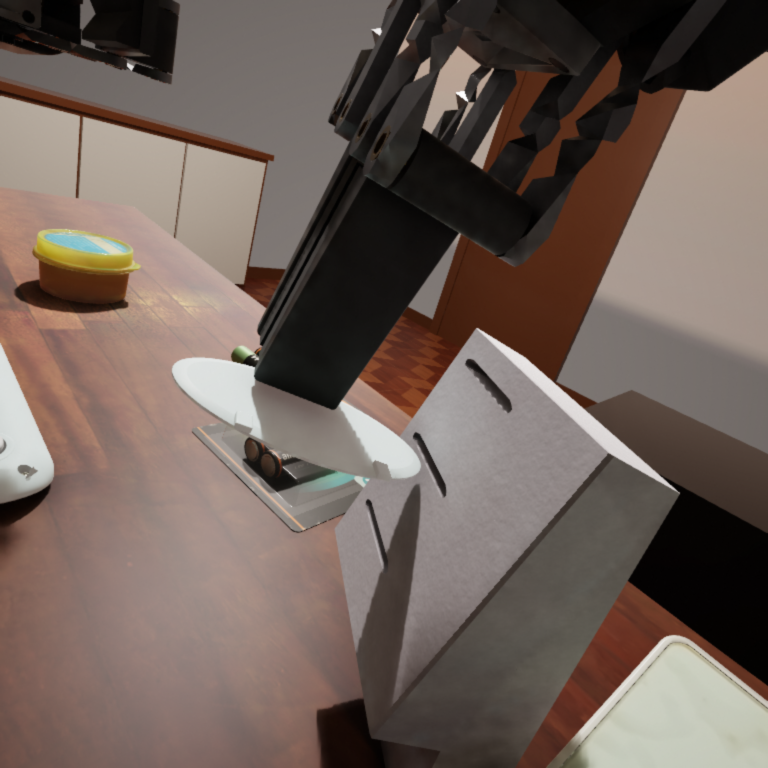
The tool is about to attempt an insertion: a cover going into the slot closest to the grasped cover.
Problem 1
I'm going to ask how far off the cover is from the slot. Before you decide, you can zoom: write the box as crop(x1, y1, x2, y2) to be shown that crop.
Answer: crop(90, 230, 530, 670)
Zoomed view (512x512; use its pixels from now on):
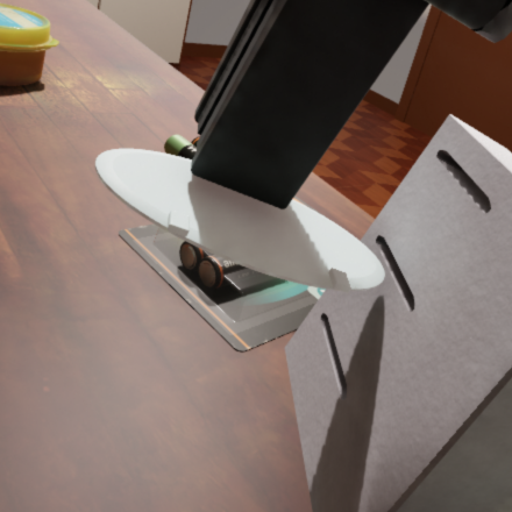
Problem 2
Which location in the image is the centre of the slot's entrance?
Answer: (394, 269)
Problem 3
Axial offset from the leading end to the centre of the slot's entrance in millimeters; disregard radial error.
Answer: 1.8 mm
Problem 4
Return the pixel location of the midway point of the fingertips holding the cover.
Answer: (243, 148)
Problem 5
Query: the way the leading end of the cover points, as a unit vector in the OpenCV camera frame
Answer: [0.85, 0.37, 0.38]
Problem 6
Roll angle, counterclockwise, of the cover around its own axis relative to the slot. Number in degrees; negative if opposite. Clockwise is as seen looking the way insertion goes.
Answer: -1
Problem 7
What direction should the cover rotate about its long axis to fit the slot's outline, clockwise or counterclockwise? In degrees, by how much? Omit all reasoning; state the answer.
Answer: 1° counterclockwise
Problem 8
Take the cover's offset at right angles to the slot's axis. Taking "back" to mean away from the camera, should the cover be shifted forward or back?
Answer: forward
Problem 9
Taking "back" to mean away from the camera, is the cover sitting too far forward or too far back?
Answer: too far back
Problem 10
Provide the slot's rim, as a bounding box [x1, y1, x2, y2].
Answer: [376, 235, 414, 310]
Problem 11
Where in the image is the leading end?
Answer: (382, 268)
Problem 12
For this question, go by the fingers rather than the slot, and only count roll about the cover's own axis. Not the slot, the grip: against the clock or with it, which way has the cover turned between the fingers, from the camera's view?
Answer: against
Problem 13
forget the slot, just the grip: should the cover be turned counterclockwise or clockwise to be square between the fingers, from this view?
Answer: clockwise
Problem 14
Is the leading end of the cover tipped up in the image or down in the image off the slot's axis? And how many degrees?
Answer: 3° up
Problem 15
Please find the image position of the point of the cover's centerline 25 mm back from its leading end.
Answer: (291, 233)
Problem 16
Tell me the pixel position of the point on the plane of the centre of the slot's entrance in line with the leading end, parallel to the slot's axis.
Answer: (388, 270)
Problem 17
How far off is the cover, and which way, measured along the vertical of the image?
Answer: 0.9 mm toward the bottom
